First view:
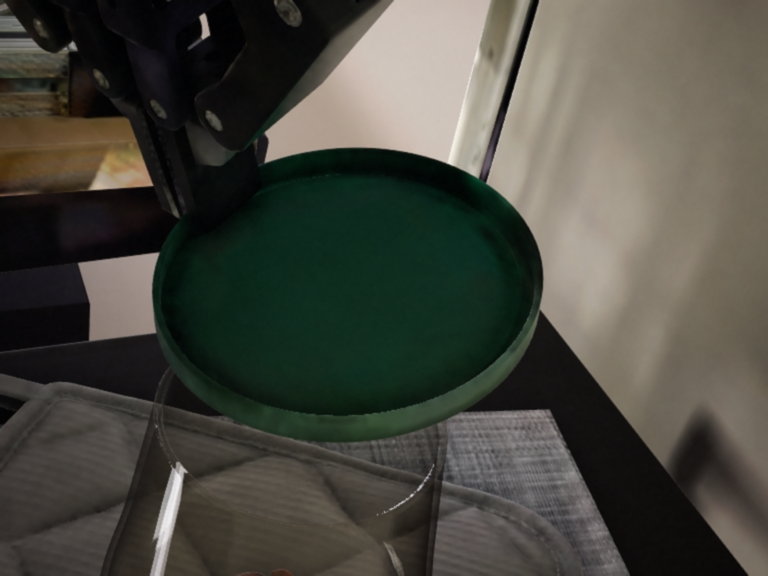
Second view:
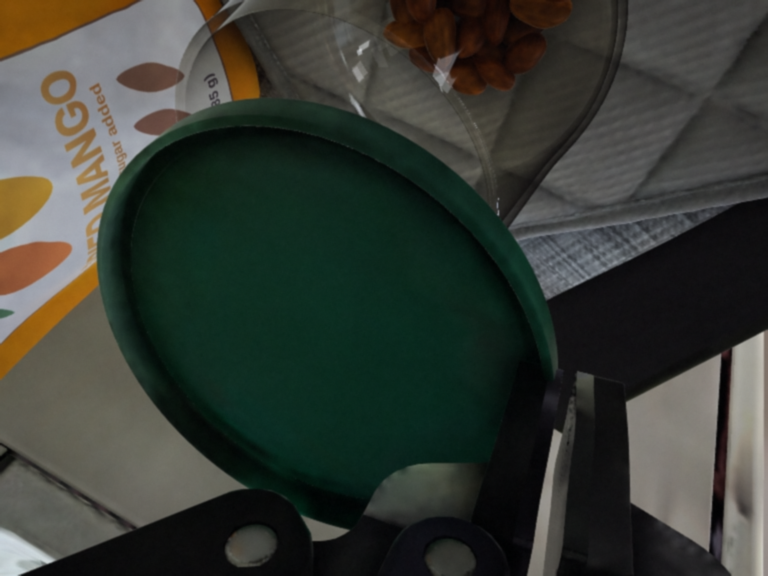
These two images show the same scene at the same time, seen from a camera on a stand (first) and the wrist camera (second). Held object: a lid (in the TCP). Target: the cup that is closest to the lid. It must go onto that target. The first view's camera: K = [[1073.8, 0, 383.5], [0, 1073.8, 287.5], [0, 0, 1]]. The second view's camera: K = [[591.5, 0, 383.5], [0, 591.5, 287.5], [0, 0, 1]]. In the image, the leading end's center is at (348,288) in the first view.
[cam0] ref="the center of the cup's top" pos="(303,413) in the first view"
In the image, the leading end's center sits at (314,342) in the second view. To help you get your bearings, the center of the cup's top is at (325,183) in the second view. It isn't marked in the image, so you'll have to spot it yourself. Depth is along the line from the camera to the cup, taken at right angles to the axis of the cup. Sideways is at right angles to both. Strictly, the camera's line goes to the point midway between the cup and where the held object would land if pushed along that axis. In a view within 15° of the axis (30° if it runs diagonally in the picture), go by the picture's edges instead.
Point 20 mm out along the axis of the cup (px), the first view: (316,349)
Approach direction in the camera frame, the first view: [-0.19, 0.78, 0.60]
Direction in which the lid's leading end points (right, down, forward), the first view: [-0.01, 0.71, 0.71]
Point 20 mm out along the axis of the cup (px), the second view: (272,247)
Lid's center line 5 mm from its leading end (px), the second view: (302,358)
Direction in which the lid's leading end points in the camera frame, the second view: [0.35, -0.52, 0.78]
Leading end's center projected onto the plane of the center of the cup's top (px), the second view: (366,262)
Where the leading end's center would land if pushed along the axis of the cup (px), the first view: (332,361)
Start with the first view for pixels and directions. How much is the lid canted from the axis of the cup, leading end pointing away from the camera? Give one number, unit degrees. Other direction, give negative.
9
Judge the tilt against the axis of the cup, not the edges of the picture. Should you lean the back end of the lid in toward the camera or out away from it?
away
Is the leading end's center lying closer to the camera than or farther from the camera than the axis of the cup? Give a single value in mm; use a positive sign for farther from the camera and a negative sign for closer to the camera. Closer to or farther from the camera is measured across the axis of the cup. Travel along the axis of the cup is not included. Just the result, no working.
20
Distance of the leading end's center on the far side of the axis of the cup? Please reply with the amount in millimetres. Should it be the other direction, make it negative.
20
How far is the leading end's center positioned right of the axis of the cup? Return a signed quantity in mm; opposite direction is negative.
4
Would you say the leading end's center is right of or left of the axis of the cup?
Right
